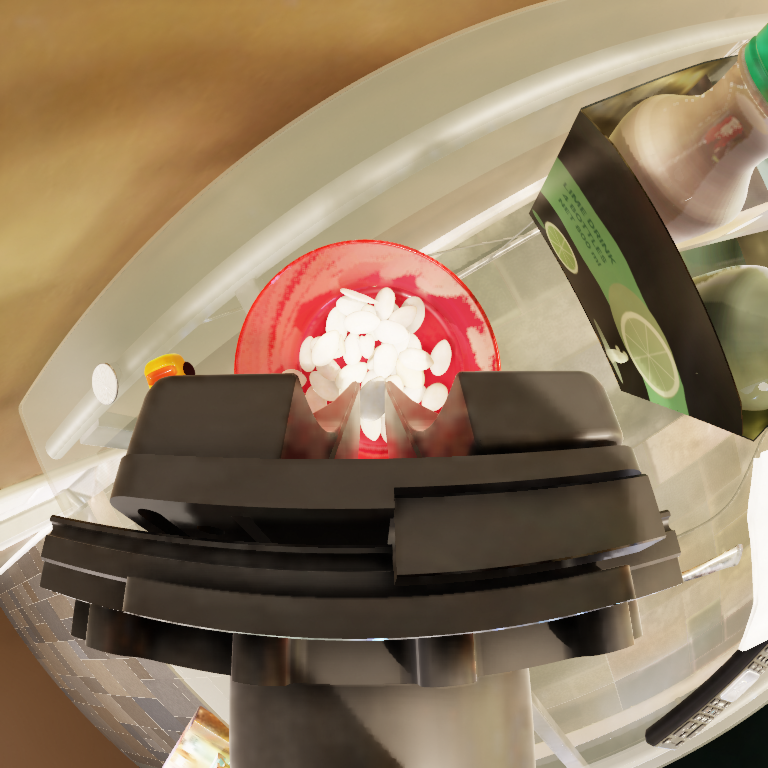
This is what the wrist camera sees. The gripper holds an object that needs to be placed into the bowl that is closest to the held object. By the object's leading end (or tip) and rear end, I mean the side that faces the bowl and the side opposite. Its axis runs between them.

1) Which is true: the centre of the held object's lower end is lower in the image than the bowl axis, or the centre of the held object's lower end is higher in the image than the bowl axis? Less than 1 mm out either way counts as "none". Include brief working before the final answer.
Leading end at (373, 398), bowl at (357, 380)
Gap along the axis ≈ 2.9 mm
Pushed straight in, it lands at (375, 397)
Its miss has a component of 16.4 px toward the bottom of the picture
Scale that way ≈ 2.39 px/mm
Offset = 16.4 / 2.39 = 6.9 mm
So: lower

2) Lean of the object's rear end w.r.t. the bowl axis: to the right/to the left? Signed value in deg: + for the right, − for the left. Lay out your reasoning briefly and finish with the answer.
Leading end at (373, 398)
10 mm back along its center line: (370, 403)
If it were straight, that would be at (369, 402)
The difference has a component of 1.8 px to the right
At about 2.57 px/mm, that's 1.8 / 2.57 = 0.7 mm
Its rear end leans asin(0.7 / 10) = 4° that way, so its leading end points to the left
So: 4

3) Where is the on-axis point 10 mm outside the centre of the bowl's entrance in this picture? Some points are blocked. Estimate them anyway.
(351, 383)

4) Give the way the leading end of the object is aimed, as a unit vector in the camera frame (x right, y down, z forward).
[0.10, -0.16, 0.98]
